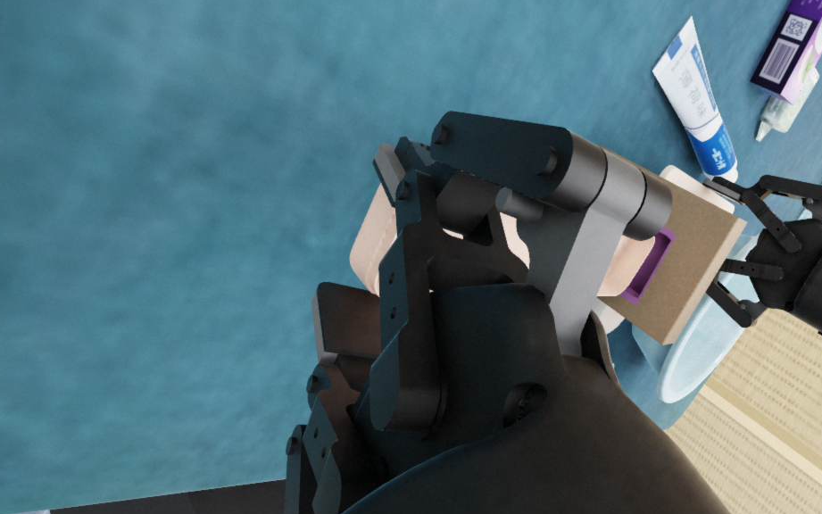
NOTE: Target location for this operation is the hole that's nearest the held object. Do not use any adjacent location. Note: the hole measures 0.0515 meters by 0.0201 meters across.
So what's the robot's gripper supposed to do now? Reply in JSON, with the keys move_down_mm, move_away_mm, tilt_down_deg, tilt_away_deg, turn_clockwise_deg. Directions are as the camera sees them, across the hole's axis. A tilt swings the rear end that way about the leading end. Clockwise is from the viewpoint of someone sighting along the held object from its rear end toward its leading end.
{"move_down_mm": 0.9, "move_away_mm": 5.4, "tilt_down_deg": -1, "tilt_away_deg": 0, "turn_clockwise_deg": -4}

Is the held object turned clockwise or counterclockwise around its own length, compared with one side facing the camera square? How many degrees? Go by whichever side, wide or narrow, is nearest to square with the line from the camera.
28 degrees clockwise
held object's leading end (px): (631, 259)
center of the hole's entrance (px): (643, 262)
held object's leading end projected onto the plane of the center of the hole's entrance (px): (650, 262)
